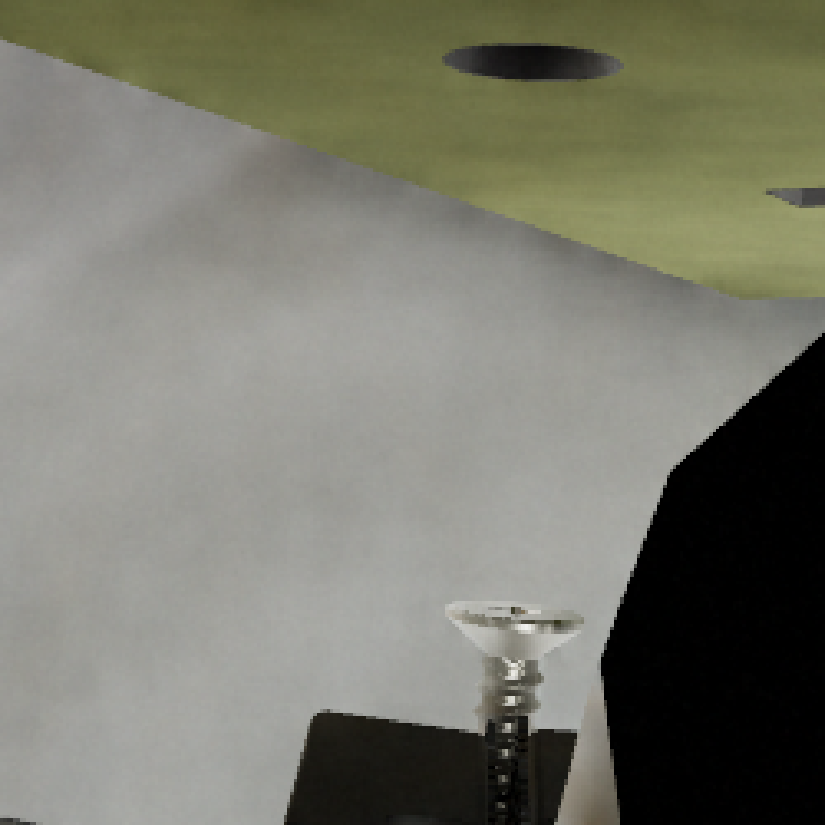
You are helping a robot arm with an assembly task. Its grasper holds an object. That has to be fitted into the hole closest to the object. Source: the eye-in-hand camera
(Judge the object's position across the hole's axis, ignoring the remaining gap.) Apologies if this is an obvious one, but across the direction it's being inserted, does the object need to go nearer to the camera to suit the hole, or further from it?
nearer
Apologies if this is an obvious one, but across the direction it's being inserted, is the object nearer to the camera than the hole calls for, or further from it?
further
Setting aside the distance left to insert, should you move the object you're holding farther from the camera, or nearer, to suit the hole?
Nearer
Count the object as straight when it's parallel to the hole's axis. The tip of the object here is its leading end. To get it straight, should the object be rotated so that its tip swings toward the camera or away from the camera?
Away from the camera
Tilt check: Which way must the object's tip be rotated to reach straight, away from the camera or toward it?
The tip must be rotated 10° away from the camera.
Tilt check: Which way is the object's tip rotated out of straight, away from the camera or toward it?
The tip is rotated 10° toward the camera.
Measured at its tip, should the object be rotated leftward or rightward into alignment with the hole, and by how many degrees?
Leftward, 4°
